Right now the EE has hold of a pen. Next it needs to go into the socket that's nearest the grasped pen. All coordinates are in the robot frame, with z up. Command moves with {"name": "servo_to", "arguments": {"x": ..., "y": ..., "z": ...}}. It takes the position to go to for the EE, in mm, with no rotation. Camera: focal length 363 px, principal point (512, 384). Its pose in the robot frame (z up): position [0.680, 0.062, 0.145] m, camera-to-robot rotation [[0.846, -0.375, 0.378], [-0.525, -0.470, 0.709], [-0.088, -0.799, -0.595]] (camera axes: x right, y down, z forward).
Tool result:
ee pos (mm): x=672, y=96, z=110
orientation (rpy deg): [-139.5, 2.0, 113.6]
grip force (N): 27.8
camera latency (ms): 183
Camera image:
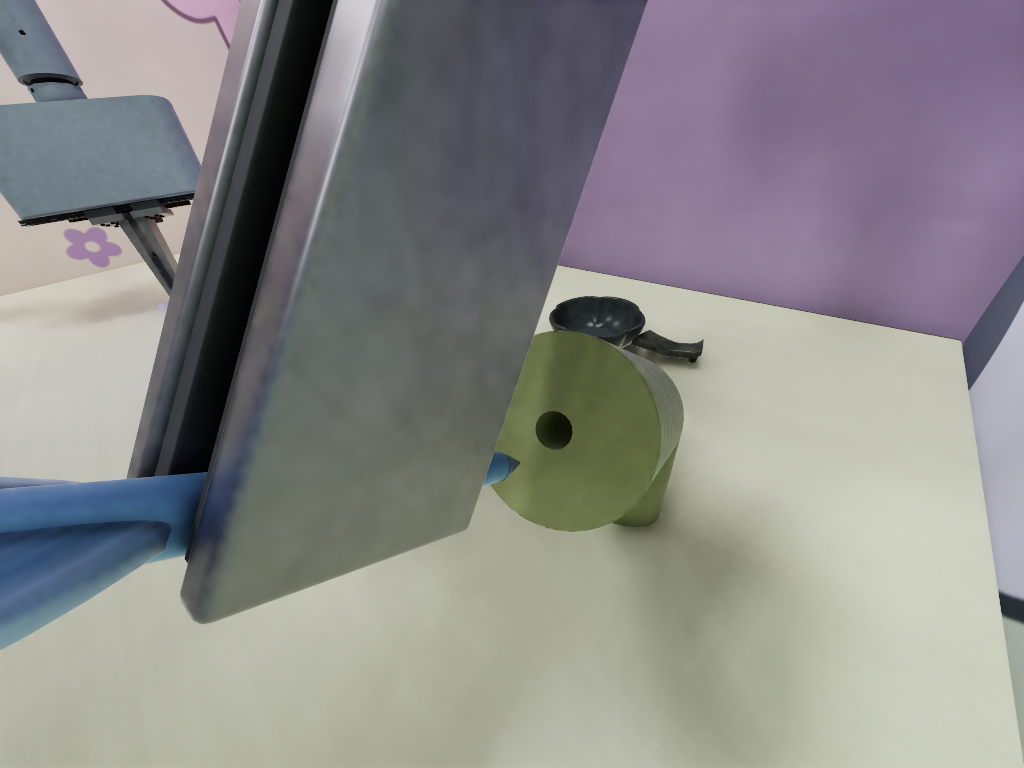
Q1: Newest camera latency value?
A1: 183 ms
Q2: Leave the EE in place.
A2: {"name": "servo_to", "arguments": {"x": 672, "y": 96, "z": 110}}
